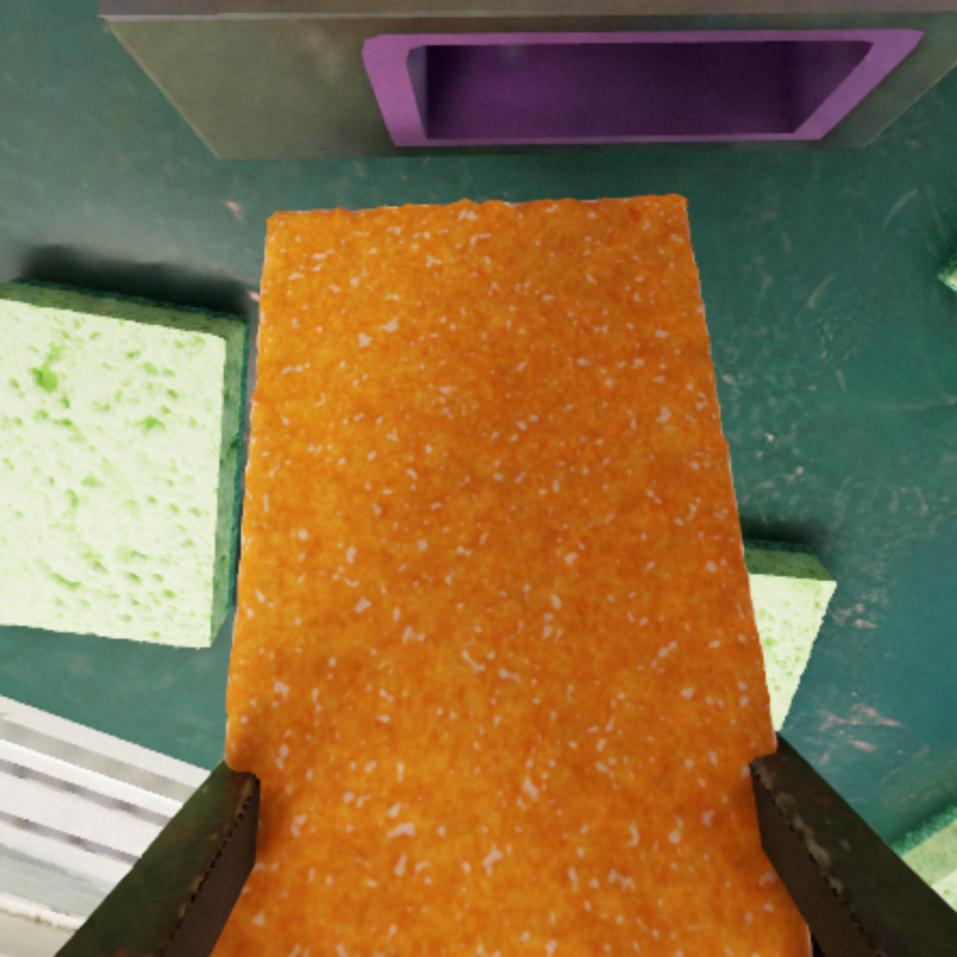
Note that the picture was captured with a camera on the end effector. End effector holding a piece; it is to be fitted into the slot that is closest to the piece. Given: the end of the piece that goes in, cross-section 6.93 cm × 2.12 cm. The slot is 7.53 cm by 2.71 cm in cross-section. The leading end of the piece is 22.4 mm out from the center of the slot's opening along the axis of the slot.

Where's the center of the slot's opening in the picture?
(625, 95)

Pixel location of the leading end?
(478, 229)

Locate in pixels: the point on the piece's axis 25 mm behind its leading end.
(484, 362)

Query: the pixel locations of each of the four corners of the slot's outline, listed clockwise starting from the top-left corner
(403, 45), (880, 39), (797, 133), (422, 139)

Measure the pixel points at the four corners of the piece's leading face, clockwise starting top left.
(265, 204), (684, 187), (655, 249), (303, 264)

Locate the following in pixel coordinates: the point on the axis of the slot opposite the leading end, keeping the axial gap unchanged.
(634, 212)

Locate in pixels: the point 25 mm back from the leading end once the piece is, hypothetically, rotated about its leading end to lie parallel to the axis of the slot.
(482, 367)

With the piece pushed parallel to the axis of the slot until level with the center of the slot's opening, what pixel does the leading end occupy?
(475, 115)

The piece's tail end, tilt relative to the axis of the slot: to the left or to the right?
Right

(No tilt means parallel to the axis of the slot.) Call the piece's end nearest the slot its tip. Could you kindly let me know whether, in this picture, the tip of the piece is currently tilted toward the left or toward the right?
The tip is tilted toward the left.

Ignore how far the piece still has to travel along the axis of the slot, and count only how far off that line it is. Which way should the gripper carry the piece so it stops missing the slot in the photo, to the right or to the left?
It should carry it to the right.

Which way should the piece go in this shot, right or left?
It should go right.

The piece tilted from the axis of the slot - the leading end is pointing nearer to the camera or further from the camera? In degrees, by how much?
7.6° further

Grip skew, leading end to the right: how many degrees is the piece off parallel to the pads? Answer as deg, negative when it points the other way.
-0.4

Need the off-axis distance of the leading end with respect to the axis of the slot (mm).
27.3
